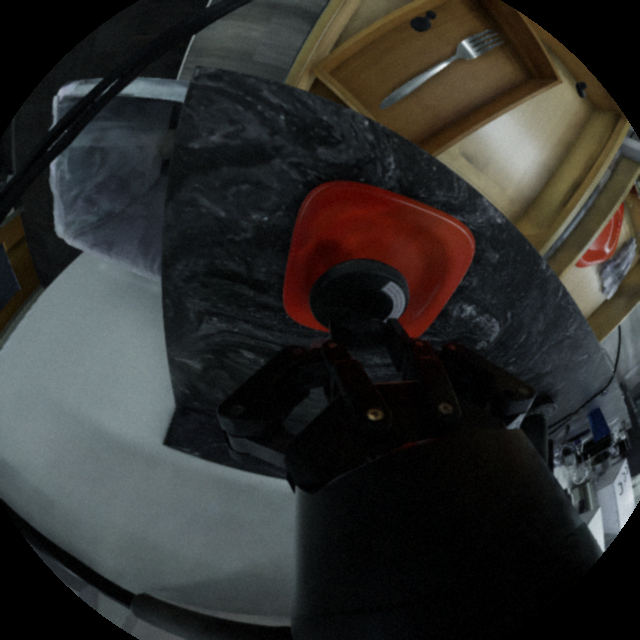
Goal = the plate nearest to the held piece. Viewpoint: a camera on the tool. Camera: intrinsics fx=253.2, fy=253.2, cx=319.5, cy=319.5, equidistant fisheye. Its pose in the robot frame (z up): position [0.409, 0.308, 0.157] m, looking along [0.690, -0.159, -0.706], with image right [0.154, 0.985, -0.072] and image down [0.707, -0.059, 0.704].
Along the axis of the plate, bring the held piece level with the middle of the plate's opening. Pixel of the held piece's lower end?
[357, 277]
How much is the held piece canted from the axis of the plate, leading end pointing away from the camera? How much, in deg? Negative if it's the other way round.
-8.4
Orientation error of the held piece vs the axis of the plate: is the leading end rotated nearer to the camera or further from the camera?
Nearer
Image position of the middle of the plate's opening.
[376, 282]
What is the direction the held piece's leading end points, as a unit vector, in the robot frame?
[-0.14, -0.06, -0.99]
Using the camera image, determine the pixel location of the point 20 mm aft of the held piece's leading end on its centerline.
[361, 312]
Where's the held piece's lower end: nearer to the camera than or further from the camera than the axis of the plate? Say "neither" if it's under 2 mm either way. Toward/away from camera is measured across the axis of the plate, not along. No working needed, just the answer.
Nearer
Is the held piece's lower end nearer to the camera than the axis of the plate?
Yes
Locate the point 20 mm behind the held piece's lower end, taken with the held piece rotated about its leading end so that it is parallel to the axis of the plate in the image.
[359, 310]
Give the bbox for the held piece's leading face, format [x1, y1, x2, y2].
[315, 258, 400, 318]
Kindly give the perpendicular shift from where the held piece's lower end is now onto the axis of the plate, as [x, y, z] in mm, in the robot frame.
[6.5, 15.5, 0.0]
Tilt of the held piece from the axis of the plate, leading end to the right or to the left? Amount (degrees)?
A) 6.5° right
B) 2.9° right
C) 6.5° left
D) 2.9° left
D
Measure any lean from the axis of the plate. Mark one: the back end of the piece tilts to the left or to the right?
right
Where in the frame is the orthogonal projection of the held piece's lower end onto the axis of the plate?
[378, 297]
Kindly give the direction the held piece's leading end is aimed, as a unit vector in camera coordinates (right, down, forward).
[-0.01, -0.79, 0.61]
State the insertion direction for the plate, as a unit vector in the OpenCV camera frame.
[0.07, -0.70, 0.71]
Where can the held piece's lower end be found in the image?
[358, 292]
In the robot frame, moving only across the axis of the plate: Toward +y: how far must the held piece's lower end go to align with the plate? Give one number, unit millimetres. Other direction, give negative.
16
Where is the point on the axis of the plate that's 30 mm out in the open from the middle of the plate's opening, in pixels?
[380, 306]
